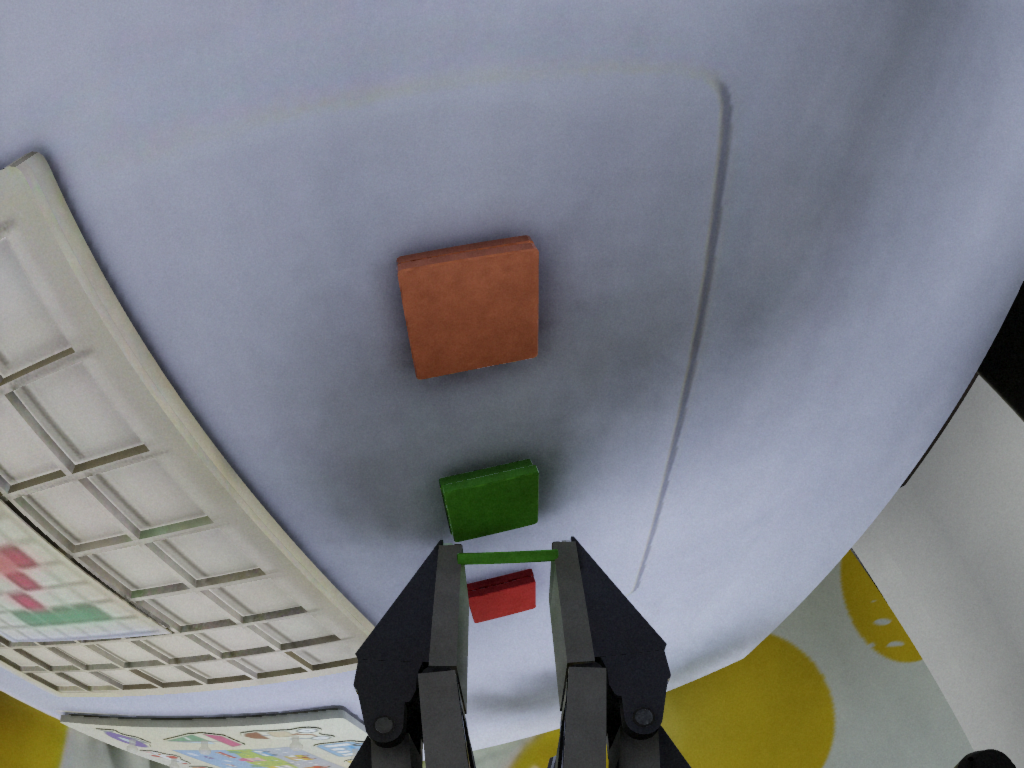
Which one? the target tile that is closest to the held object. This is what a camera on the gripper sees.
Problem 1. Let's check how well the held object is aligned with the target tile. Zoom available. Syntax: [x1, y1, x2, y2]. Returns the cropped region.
[380, 400, 590, 610]
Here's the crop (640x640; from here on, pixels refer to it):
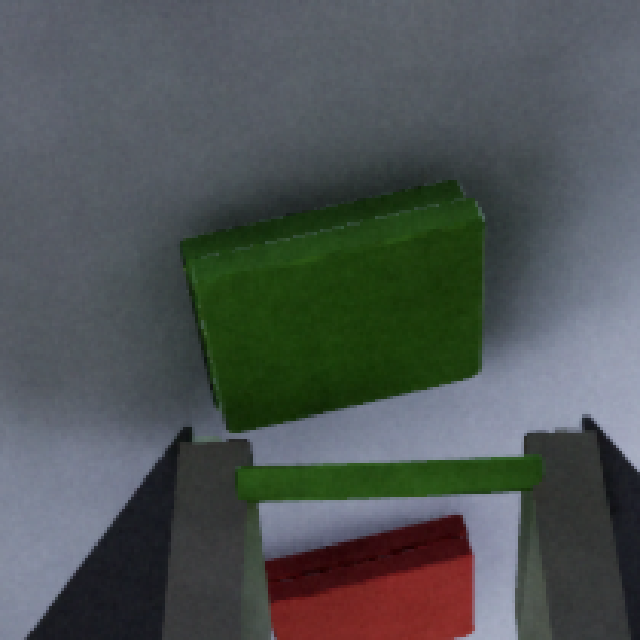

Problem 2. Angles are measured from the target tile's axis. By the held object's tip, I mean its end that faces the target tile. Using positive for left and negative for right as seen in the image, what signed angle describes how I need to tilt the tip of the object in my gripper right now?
15°

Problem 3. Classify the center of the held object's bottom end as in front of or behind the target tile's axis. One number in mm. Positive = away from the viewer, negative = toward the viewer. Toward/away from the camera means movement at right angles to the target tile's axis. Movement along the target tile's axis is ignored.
5.7

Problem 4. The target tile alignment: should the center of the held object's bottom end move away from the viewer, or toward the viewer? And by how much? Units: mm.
5.7 mm toward

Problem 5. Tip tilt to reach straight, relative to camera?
28° away from the camera.

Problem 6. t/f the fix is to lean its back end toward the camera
true

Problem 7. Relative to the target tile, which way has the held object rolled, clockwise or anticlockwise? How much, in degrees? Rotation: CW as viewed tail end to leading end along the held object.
1° anticlockwise
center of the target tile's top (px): (349, 335)
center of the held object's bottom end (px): (385, 463)
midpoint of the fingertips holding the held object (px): (391, 542)
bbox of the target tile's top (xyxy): [192, 218, 488, 437]
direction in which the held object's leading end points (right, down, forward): [-0.04, -0.94, 0.33]
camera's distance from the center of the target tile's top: 14.6 cm
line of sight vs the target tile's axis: 57°
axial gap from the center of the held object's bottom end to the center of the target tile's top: 10.8 mm
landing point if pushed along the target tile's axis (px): (356, 367)
